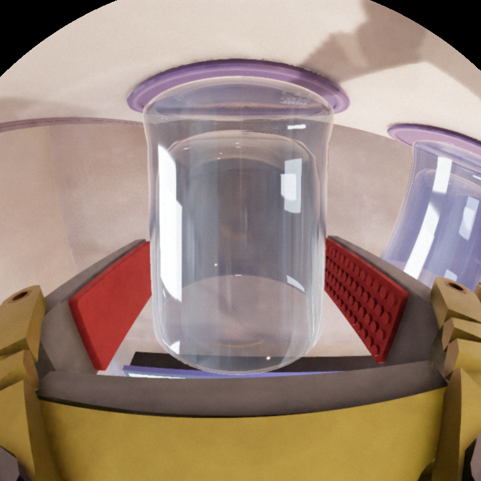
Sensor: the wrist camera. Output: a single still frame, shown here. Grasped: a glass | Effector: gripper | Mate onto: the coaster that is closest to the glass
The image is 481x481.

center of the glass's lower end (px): (238, 105)
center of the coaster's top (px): (238, 99)
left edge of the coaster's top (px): (134, 110)
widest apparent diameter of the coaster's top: 225 px
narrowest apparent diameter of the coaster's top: 52 px
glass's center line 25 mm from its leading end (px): (238, 171)
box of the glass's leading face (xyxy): [144, 73, 333, 122]
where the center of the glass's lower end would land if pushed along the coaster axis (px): (239, 86)

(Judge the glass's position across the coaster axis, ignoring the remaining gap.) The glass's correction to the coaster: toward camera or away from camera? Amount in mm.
Away from camera, 20.3 mm.

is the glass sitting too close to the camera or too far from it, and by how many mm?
too close to the camera, 20.3 mm

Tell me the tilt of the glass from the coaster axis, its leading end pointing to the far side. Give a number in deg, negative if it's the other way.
+4

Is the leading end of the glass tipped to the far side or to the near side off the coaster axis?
far side
